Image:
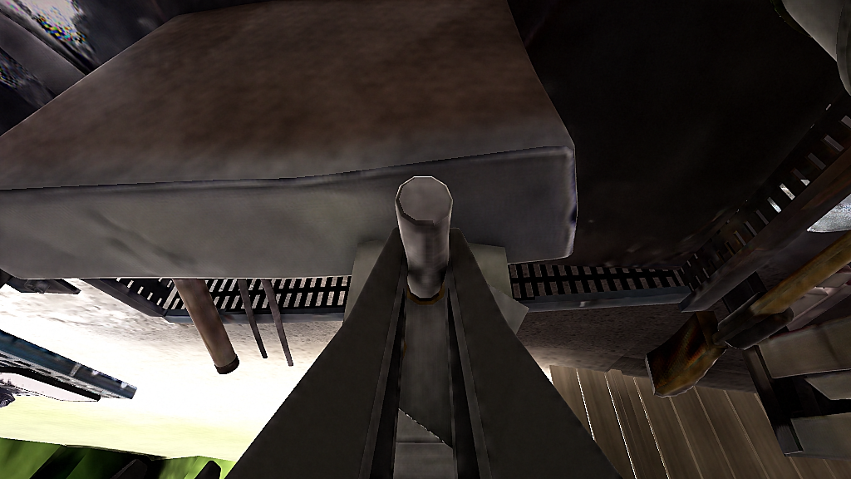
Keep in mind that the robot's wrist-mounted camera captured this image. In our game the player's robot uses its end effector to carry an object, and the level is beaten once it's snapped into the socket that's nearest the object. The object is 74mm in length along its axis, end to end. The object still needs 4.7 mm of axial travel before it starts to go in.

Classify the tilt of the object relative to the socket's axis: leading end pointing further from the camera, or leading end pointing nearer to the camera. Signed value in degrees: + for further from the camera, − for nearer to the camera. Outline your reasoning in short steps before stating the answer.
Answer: Leading end at [424, 282]
50 mm back along its center line: [427, 245]
If it were straight, that would be at [429, 204]
The difference has a component of 39.1 px nearer to the camera
At about 4.09 px/mm, that's 39.1 / 4.09 = 9.6 mm
Its rear end leans asin(9.6 / 50) = 11° that way, so its leading end points further from the camera
So: 11
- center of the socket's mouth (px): [424, 285]
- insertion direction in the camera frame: [-0.02, 0.46, 0.89]
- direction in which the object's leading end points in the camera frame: [-0.01, 0.28, 0.96]
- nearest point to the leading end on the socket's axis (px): [424, 281]
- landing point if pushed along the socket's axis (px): [424, 287]
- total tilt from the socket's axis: 11 degrees
